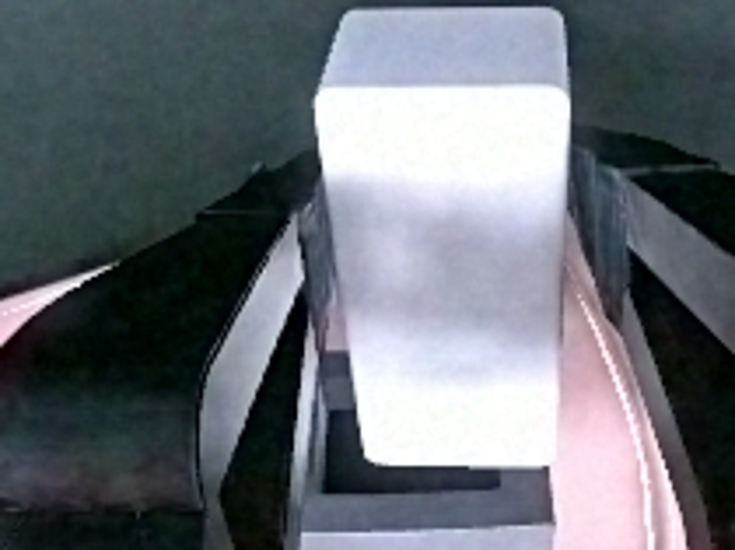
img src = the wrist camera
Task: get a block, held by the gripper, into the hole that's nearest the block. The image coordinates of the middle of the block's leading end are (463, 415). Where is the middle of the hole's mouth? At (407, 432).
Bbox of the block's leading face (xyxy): [366, 363, 554, 470]
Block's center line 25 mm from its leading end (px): (458, 312)
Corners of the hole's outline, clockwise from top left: (319, 378), (495, 371), (504, 489), (313, 495)
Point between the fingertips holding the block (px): (445, 153)
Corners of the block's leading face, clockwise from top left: (381, 363), (552, 365), (554, 470), (366, 466)
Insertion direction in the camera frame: [0.04, 0.80, 0.60]
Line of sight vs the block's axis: 40 degrees
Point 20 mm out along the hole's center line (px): (400, 367)
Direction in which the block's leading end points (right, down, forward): [0.05, 0.87, 0.49]
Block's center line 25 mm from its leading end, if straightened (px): (460, 327)
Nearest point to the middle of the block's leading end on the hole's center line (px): (406, 418)
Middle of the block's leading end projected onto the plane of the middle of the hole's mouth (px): (463, 428)
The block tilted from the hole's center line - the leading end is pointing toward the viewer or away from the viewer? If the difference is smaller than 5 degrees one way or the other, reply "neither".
Toward
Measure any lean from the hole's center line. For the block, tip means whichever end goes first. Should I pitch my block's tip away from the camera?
Yes.
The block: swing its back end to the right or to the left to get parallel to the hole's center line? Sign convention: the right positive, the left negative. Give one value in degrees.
0
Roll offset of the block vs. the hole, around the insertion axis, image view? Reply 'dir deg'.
cw 5
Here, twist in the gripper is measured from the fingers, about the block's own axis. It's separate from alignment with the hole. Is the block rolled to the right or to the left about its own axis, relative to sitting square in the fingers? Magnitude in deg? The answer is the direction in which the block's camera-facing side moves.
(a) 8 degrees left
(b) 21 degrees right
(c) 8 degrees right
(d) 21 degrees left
a
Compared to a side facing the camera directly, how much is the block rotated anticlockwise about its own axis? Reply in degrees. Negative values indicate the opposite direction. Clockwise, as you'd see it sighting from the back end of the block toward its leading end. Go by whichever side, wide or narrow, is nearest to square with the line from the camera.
-5
